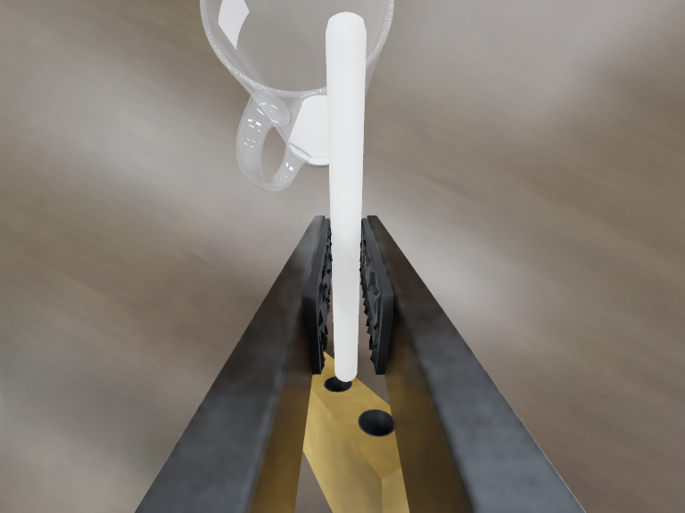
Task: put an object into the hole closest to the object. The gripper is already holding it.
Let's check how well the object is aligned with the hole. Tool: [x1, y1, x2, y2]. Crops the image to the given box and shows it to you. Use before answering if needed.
[270, 260, 410, 400]
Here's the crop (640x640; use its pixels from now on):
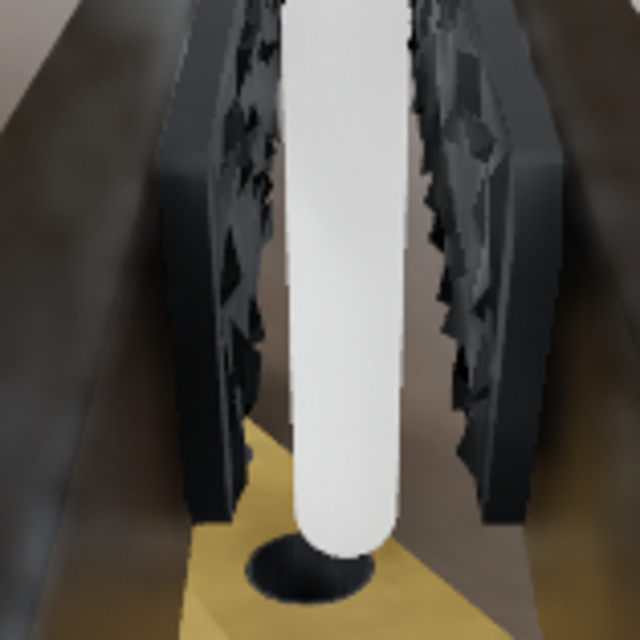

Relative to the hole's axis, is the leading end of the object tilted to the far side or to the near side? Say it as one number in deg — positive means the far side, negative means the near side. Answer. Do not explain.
25

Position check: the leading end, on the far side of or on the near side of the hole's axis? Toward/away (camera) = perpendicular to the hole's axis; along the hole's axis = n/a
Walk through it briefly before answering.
Leading end at [345, 514], hole at [310, 565]
Gap along the axis ≈ 4.5 mm
Pushed straight in, it lands at [346, 554]
Its miss has a component of 10.8 px to the far side
Scale that way ≈ 5.03 px/mm
Offset = 10.8 / 5.03 = 2.1 mm
Final answer: far side

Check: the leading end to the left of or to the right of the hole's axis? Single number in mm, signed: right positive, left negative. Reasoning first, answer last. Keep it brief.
Leading end at [345, 514], hole at [310, 565]
Gap along the axis ≈ 4.5 mm
Pushed straight in, it lands at [346, 554]
Its miss has a component of 36.7 px right
Scale that way ≈ 8.89 px/mm
Offset = 36.7 / 8.89 = 4.1 mm
Final answer: 4.1
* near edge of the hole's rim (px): [309, 601]
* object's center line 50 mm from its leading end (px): [345, 147]
